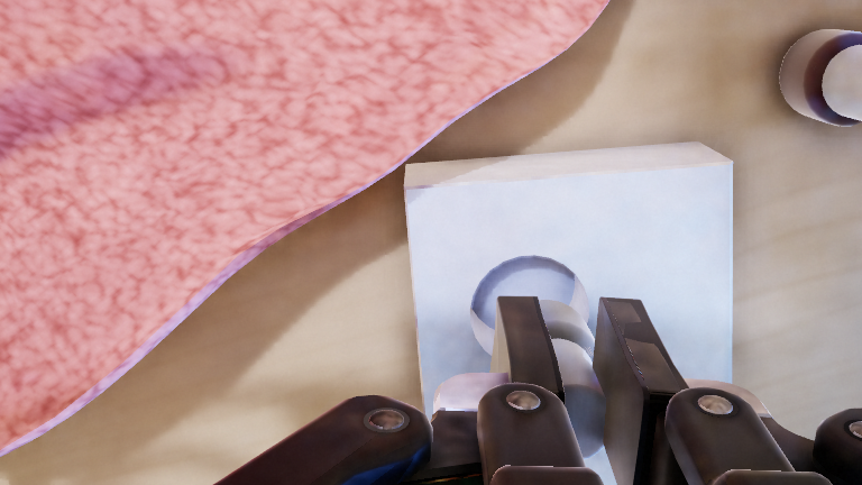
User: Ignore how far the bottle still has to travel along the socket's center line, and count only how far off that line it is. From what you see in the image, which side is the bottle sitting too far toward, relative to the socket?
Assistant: The right
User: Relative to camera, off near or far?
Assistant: Far
